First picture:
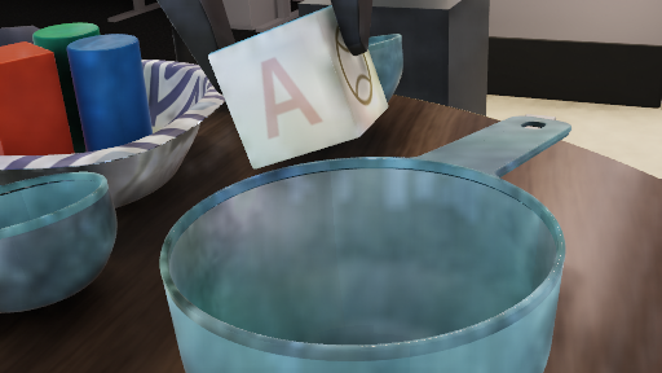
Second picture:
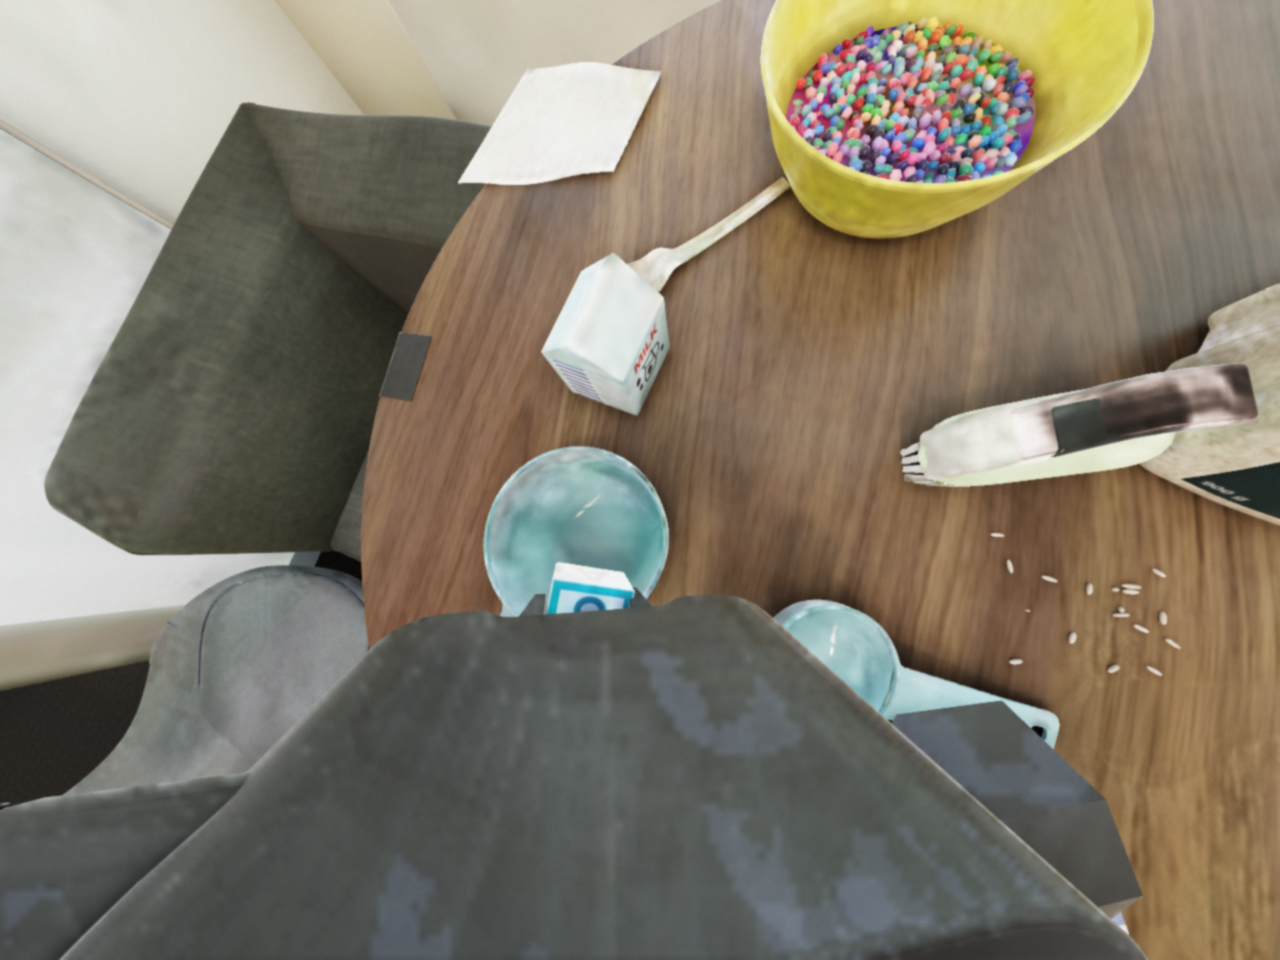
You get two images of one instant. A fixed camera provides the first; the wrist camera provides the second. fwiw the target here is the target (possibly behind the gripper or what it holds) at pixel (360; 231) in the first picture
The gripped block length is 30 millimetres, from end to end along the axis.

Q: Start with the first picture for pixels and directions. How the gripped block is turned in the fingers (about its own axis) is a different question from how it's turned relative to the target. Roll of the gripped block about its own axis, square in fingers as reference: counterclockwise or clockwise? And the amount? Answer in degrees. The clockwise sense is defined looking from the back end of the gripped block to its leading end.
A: Clockwise, 12 deg

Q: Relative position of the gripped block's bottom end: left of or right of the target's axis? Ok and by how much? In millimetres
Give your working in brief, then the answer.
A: Leading end at (323, 138), target at (360, 231)
Gap along the axis ≈ 12.3 mm
Pushed straight in, it lands at (326, 182)
Its miss has a component of 31.0 px left
Scale that way ≈ 4.07 px/mm
Offset = 31.0 / 4.07 = 7.6 mm
Answer: Left, 7.6 mm

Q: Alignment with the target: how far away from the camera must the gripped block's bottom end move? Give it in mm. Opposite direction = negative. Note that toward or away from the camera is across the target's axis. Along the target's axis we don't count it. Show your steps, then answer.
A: The first picture: leading end at (323, 138), target at (360, 231)
The second picture: leading end at (584, 601), target at (571, 537)
Let g be the gap along the axis, d the offset away from the first picture's camera, and s the offset to the right in the first picture
s ≈ -7.6 mm
In the first picture it looks 24.0 mm out along the axis: 0.88 g + 0.47 d + 0.01 s = 24.0
In the second picture it looks 26.3 mm across the axis (down is positive): 0.98 d + 0.2 s = 26.3
Solving: g = 12.2 mm, d = 28.4 mm
Answer: -28.4

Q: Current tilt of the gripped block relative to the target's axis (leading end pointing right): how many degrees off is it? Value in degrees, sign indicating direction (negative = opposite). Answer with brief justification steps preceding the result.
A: Leading end at (323, 138)
30 mm back along its center line: (280, 25)
If it were straight, that would be at (316, 21)
The difference has a component of 36.8 px left
At about 4.11 px/mm, that's 36.8 / 4.11 = 9.0 mm
Its back end leans asin(9.0 / 30) = 17° that way, so its leading end points right
Answer: +17

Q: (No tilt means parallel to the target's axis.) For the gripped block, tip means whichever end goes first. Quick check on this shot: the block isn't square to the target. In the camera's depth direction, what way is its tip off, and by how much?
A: Toward the camera, 12°

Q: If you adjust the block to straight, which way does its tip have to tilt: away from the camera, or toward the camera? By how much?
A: Away from the camera, 12 degrees
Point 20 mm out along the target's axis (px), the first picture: (356, 150)
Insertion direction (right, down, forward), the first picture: [0.05, 0.91, 0.42]
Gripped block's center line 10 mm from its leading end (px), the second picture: (585, 608)
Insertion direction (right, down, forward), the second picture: [0.15, 0.17, 0.97]
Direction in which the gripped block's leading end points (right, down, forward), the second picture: [-0.17, 0.01, 0.99]
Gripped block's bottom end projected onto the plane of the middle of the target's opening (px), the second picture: (592, 598)
